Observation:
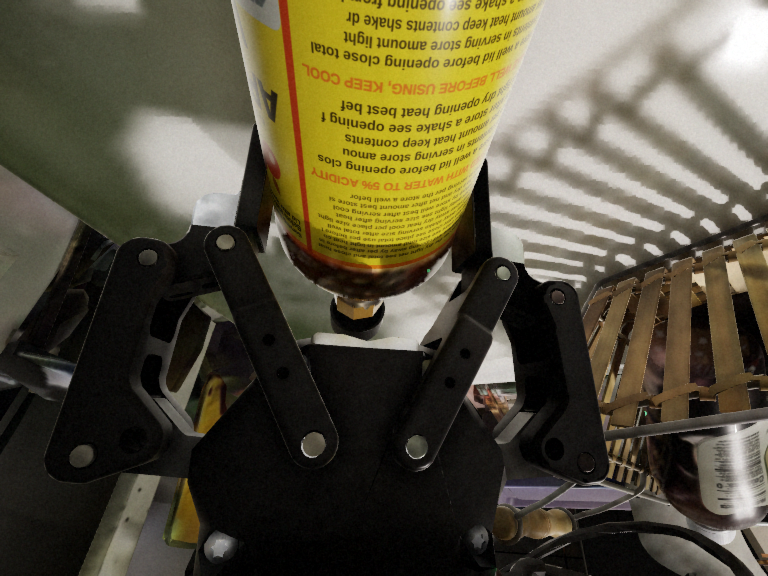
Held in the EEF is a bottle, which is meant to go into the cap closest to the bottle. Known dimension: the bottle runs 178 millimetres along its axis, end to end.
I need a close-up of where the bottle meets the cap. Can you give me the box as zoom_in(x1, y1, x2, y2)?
zoom_in(220, 120, 460, 360)
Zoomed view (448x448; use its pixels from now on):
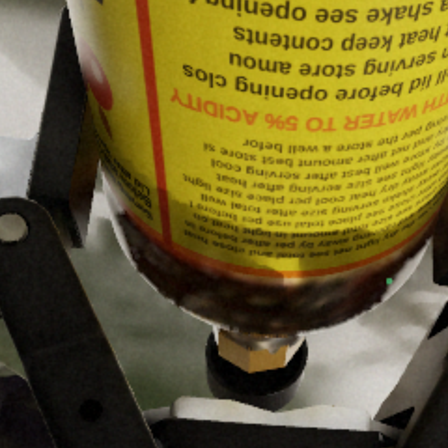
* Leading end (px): [257, 333]
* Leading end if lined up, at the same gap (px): [258, 328]
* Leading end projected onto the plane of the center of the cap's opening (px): [255, 354]
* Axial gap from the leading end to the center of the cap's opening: 11.9 mm
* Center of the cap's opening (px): [256, 349]
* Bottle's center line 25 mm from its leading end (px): [261, 282]
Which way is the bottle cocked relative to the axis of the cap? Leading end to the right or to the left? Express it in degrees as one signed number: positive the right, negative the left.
+0.7
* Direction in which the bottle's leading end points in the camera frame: [-0.10, 0.54, 0.84]
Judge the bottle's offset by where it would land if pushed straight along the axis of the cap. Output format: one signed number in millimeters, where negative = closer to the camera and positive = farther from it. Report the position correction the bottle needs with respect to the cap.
1.6
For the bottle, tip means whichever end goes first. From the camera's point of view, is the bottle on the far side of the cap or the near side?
The near side
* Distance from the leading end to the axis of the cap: 1.6 mm
